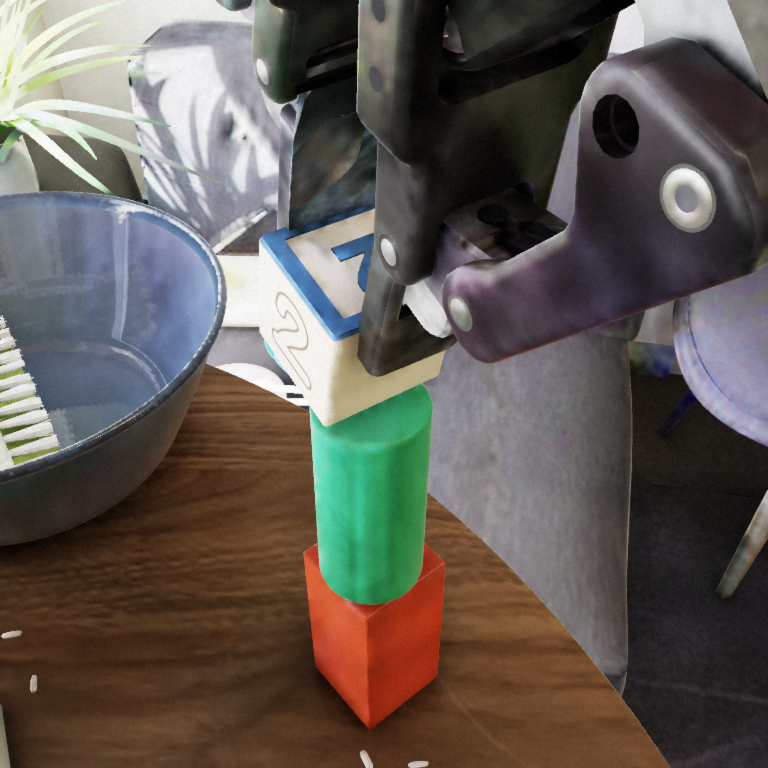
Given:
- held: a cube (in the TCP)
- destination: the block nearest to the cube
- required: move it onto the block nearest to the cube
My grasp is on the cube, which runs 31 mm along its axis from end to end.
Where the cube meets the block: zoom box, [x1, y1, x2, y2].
[160, 150, 540, 530]
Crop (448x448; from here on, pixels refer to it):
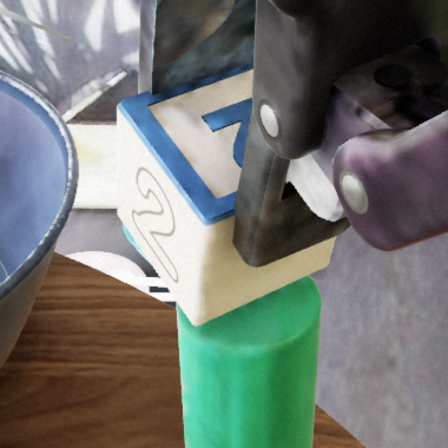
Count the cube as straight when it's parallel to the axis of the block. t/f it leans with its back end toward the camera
true
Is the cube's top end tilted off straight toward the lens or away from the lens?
Toward the lens, 12 degrees.
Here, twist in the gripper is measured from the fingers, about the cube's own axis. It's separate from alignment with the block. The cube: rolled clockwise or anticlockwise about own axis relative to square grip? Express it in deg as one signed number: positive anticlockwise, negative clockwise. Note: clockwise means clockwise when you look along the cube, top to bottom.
1
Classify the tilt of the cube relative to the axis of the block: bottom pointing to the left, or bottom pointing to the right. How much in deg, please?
6 deg left
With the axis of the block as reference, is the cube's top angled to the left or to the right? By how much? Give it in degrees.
6 deg right
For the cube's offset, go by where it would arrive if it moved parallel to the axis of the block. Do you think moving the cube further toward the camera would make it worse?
No
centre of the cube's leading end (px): (222, 240)
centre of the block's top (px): (248, 297)
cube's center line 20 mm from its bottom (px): (231, 172)
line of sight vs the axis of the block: 47 deg
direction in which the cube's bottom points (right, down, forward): [-0.11, 0.59, 0.80]
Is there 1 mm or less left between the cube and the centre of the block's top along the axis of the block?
no
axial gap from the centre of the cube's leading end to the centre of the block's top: 8.8 mm
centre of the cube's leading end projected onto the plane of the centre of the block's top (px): (223, 274)
